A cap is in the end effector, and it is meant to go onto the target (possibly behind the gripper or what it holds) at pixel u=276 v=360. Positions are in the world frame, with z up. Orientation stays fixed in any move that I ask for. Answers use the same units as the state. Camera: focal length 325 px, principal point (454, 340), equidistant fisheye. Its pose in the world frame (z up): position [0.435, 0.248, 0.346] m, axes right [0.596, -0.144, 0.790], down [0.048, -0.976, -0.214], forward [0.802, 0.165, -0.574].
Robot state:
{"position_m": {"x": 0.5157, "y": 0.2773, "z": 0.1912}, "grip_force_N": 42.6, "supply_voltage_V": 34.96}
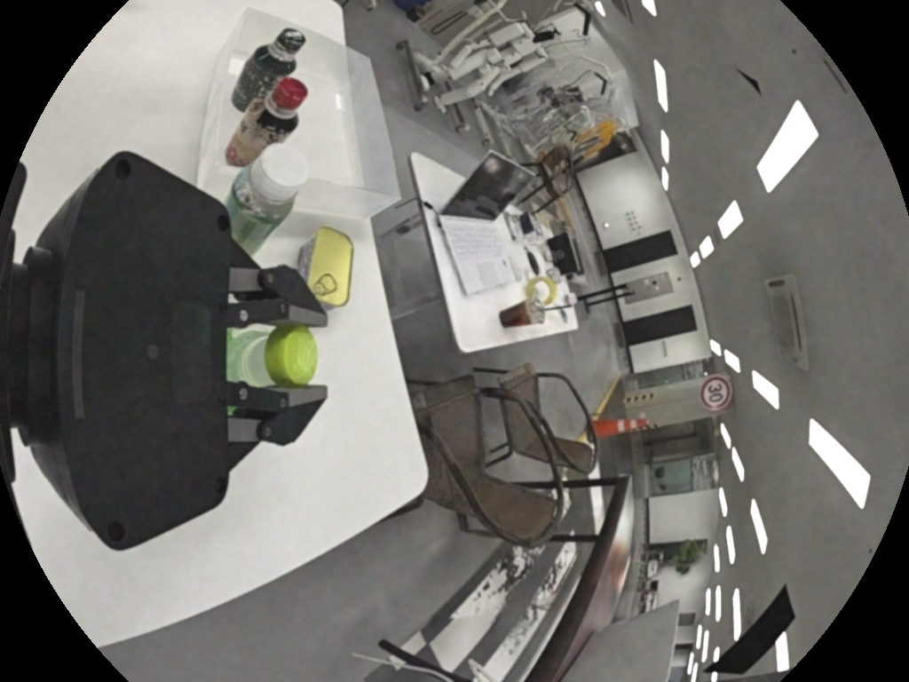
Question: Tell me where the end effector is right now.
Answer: {"x": 0.5157, "y": 0.2773, "z": 0.1912}
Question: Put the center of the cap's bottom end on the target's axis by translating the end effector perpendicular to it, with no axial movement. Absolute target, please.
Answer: {"x": 0.5160, "y": 0.2770, "z": 0.1912}
